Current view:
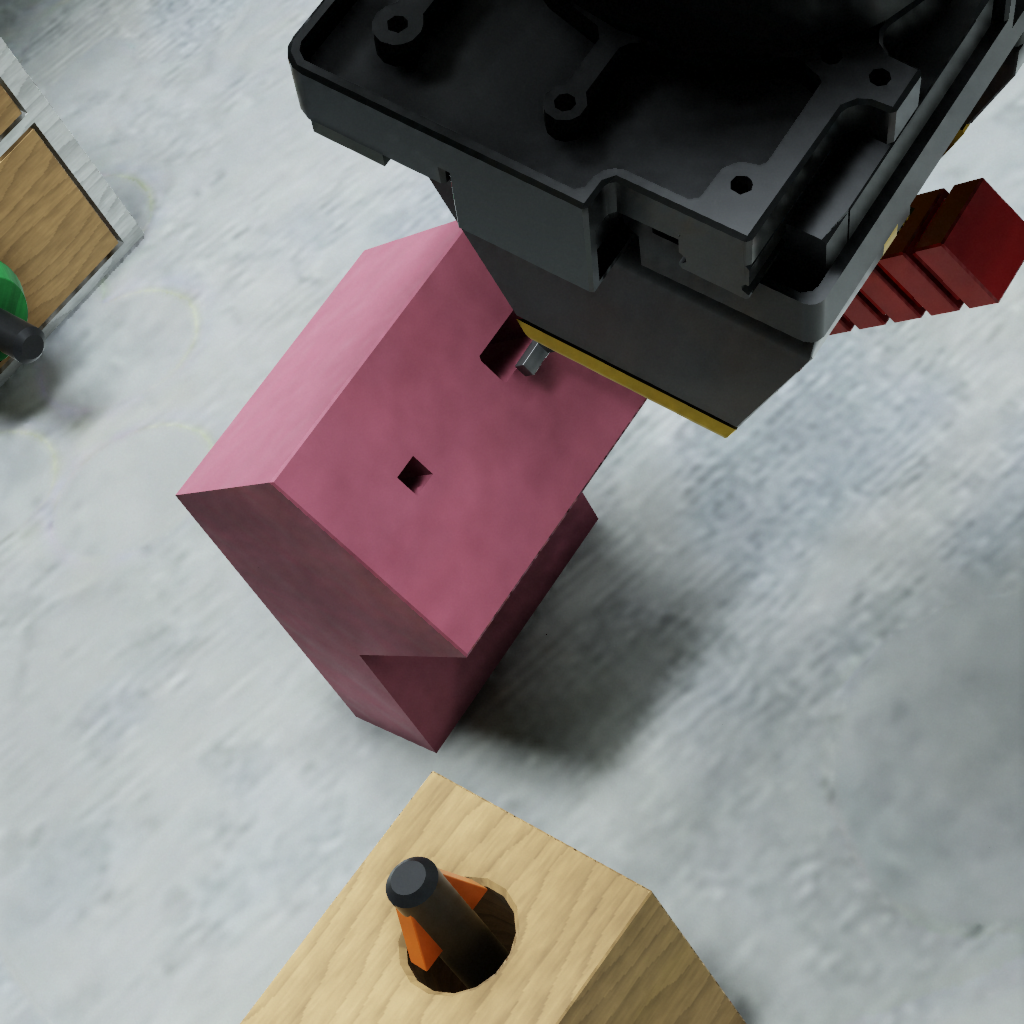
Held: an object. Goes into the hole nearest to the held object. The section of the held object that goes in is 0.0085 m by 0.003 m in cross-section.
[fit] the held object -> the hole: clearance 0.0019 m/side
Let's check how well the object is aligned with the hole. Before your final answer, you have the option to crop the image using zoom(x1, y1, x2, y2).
zoom(410, 260, 600, 450)
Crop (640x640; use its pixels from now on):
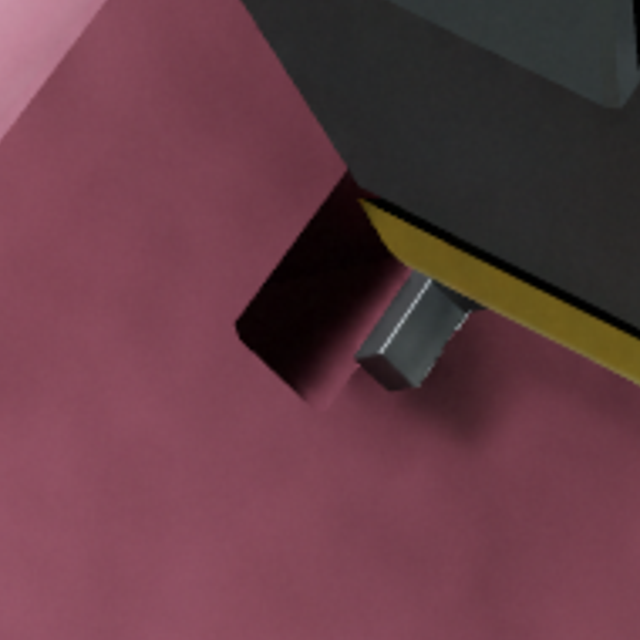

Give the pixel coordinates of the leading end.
(412, 315)

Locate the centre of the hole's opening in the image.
(340, 284)

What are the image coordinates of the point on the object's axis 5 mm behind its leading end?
(460, 305)

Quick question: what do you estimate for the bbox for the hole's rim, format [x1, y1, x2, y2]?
[229, 152, 450, 417]

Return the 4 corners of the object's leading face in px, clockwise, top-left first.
(434, 234), (474, 272), (389, 396), (349, 359)

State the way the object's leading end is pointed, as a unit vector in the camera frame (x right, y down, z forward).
[-0.48, 0.05, 0.87]

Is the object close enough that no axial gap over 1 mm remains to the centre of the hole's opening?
yes

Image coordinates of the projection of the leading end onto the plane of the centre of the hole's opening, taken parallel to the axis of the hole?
(408, 316)

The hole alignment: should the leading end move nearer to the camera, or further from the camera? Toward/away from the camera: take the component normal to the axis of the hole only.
nearer

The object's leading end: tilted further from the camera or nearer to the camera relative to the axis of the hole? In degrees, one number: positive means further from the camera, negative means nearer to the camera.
0

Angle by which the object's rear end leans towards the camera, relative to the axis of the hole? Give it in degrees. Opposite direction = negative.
0

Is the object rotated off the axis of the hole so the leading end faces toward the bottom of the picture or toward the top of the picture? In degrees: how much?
0°
